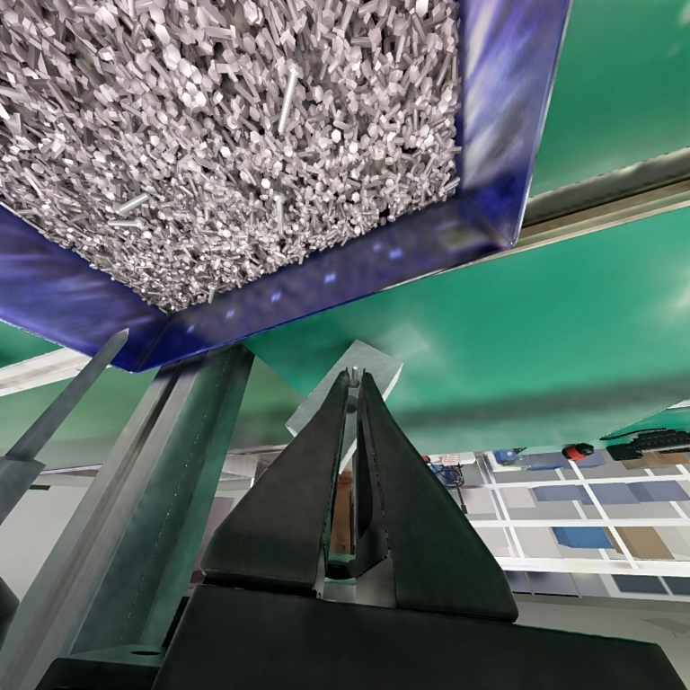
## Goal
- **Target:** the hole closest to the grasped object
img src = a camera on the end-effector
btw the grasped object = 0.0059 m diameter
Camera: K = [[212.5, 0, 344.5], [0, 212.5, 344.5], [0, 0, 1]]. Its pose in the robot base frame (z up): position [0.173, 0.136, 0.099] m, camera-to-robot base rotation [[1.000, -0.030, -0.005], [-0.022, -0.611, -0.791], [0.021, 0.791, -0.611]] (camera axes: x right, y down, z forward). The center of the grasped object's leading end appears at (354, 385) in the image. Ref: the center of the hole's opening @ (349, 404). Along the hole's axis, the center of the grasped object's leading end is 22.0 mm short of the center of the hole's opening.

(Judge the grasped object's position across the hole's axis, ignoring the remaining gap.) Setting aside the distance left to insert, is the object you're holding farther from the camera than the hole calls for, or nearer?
Farther

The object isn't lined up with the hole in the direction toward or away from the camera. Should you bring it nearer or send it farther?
Nearer

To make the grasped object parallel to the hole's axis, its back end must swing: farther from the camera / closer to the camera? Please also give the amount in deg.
0°

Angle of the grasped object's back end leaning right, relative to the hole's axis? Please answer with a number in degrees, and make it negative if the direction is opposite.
1

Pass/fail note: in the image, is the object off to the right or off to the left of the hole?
Off to the right

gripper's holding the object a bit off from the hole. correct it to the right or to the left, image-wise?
to the left

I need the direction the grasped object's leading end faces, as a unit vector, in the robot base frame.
[-0.02, -1.00, -0.01]

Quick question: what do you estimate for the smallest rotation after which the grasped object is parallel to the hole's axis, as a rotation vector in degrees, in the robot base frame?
[-1, 0, 1]
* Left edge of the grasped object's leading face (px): (348, 385)
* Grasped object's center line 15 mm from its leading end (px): (354, 370)
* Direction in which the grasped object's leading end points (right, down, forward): [0.01, 0.60, 0.80]
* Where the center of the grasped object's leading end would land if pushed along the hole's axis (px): (353, 401)
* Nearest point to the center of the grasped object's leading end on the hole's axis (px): (349, 388)
